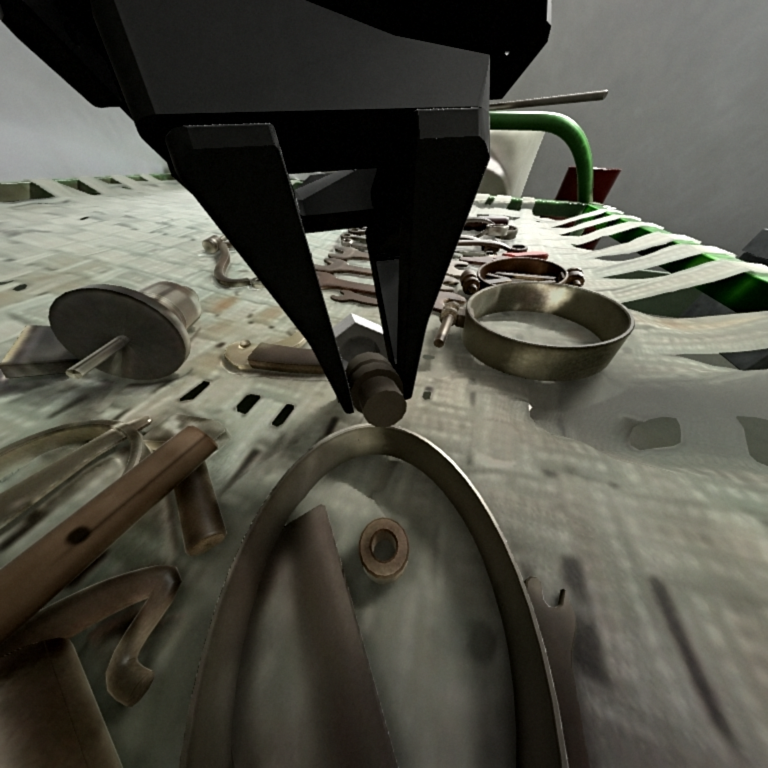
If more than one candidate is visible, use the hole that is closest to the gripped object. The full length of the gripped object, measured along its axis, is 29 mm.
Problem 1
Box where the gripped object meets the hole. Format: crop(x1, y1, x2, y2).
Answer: crop(270, 290, 420, 440)
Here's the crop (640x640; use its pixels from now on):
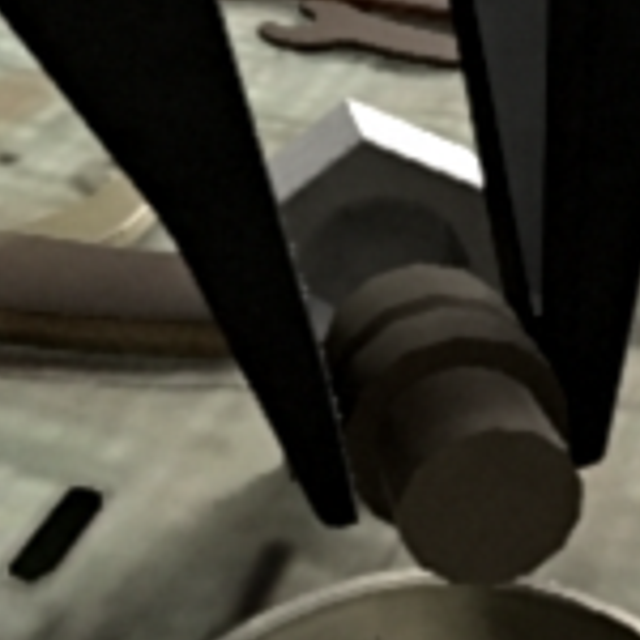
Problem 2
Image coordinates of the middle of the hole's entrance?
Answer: [384, 283]
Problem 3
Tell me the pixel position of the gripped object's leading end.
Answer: [421, 359]
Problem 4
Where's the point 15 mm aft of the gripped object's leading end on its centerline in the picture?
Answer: [451, 428]
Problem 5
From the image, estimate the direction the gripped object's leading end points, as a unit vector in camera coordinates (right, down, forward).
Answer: [-0.25, -0.47, 0.85]
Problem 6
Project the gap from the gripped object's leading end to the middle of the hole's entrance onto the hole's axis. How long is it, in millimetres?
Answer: 32.7 mm
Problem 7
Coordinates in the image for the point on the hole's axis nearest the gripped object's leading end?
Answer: [425, 393]
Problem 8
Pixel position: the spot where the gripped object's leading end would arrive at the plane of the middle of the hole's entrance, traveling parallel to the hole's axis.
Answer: [380, 254]
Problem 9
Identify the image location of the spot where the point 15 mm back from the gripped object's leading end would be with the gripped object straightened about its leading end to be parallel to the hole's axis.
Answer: [448, 428]
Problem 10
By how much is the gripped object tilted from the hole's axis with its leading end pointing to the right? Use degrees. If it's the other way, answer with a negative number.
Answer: -1
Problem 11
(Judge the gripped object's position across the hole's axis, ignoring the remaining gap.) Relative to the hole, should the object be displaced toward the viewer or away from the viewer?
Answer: Away from the viewer
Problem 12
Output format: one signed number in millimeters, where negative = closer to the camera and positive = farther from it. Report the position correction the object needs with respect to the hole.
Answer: 4.1
